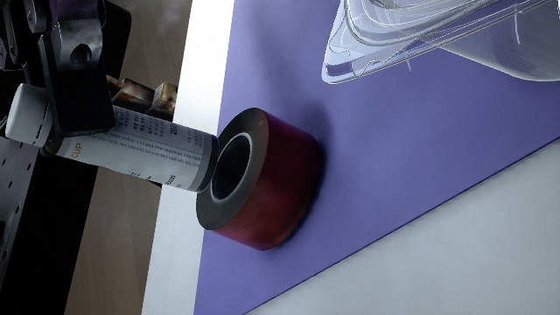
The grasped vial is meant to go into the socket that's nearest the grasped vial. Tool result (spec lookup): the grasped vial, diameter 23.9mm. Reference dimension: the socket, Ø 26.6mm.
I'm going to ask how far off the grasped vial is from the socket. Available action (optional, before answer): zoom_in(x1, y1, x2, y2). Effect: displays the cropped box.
zoom_in(20, 0, 310, 290)
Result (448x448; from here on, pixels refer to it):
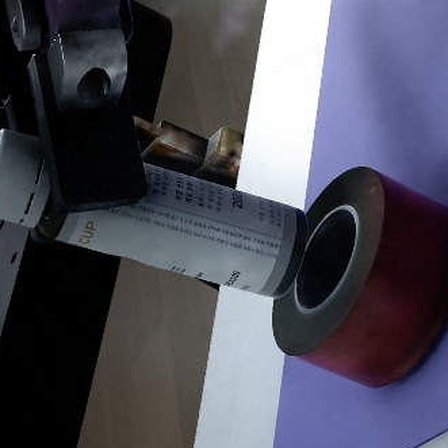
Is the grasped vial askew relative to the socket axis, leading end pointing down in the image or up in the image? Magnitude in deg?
7 degrees up
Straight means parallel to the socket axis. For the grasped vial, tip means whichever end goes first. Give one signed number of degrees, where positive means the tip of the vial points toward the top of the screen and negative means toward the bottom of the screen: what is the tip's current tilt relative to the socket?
7
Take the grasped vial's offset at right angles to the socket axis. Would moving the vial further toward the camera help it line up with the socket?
Yes
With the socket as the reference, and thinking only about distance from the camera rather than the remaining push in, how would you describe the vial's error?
Further from the camera than the target
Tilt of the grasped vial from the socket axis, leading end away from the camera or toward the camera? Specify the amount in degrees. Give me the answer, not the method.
7 degrees toward
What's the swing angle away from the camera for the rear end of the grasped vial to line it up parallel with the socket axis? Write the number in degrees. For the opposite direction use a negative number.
-7
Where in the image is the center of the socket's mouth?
(325, 259)
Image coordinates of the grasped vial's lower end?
(292, 255)
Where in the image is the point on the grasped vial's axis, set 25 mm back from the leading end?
(199, 228)
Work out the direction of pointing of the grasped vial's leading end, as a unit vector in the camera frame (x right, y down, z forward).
[0.90, 0.26, 0.34]
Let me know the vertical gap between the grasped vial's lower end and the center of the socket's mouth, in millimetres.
7
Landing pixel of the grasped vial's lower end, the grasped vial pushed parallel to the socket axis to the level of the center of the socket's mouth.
(316, 265)
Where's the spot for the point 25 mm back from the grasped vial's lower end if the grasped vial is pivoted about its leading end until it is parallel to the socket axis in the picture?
(207, 218)
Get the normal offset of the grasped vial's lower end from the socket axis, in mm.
5
